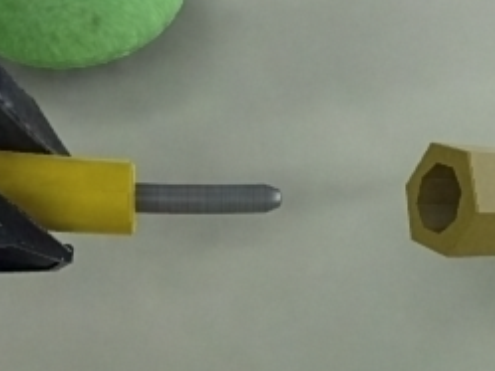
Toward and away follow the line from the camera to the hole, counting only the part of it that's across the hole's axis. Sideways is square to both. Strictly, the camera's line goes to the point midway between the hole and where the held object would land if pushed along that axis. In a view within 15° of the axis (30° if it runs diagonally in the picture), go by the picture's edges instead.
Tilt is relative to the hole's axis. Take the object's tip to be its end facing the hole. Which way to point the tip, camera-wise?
Away from the camera.
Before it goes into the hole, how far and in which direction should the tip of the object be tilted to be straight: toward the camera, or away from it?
13° away from the camera
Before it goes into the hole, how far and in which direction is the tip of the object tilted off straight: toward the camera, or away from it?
13° toward the camera
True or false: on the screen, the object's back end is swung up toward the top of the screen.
False
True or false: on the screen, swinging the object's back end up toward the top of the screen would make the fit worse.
False
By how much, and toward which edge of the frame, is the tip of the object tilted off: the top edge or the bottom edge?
9° toward the top edge
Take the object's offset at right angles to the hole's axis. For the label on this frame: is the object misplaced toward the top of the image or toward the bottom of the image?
Bottom
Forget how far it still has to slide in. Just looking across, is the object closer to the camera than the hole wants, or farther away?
farther away
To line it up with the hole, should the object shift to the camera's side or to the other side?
the camera's side
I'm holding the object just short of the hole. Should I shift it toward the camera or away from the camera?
I should shift it toward the camera.
